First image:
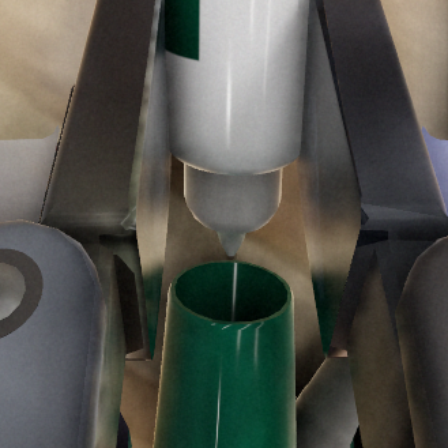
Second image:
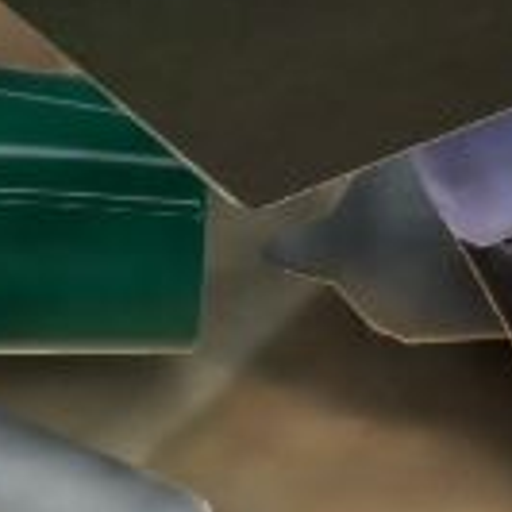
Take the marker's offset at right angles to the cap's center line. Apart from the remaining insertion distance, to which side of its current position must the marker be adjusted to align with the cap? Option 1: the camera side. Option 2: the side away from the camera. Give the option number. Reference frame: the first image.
1

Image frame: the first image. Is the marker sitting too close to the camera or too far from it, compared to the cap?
Too far

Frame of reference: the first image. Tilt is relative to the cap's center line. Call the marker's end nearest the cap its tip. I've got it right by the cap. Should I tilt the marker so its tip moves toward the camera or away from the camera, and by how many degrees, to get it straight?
Tip toward the camera, 8°
